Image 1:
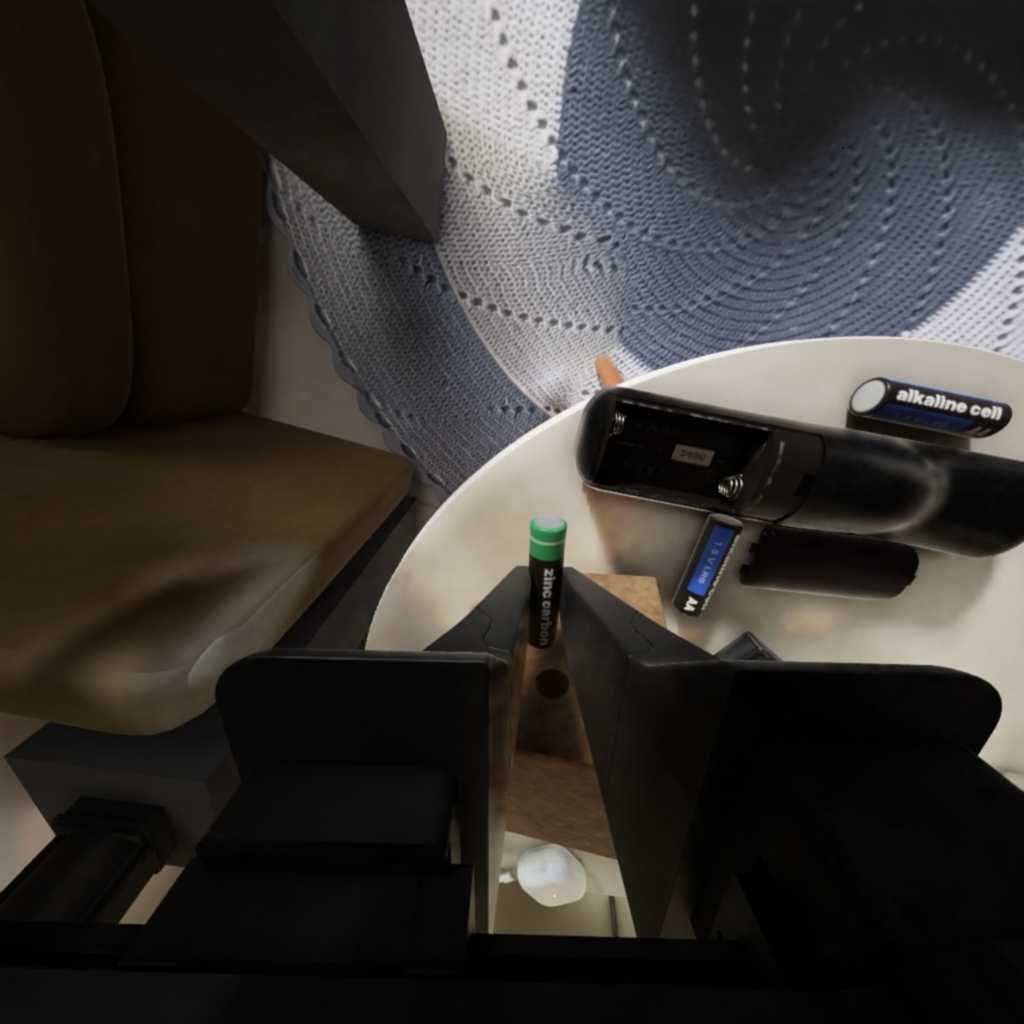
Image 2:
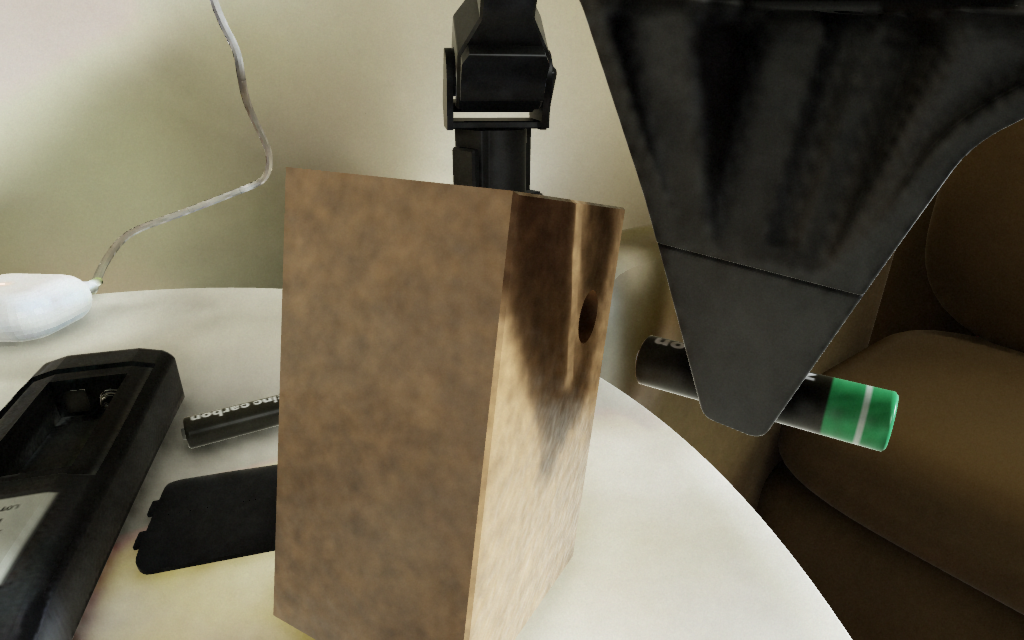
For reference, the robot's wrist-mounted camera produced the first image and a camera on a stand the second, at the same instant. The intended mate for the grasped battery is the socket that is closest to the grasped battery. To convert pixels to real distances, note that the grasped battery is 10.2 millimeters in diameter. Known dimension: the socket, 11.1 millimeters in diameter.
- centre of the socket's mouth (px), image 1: (552, 683)
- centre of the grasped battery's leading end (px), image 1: (540, 640)
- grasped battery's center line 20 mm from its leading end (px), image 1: (544, 591)
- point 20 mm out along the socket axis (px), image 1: (548, 635)
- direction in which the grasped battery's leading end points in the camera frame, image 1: [-0.02, 0.91, 0.42]
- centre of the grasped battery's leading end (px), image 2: (638, 357)
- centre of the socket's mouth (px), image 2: (588, 316)
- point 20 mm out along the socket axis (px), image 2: (687, 336)
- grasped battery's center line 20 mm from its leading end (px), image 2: (739, 383)
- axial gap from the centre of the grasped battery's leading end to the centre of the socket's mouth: 10.6 mm
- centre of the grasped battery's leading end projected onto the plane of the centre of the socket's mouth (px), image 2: (590, 346)
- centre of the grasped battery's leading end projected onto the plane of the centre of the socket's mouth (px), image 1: (542, 663)

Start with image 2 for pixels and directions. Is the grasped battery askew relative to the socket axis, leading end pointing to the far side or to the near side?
far side

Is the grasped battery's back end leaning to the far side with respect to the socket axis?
no

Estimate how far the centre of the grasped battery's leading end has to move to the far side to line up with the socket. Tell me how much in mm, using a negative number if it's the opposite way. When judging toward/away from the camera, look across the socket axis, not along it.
-5.8

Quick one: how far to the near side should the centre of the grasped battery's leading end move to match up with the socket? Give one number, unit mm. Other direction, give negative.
5.8

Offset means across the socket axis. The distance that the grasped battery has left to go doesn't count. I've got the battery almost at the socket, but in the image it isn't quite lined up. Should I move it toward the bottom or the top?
top

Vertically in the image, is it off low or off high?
Low

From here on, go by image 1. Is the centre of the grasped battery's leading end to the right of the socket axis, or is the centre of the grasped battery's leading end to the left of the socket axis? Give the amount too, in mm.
left, 2.7 mm

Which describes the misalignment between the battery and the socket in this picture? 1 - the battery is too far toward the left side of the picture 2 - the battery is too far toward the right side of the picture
1
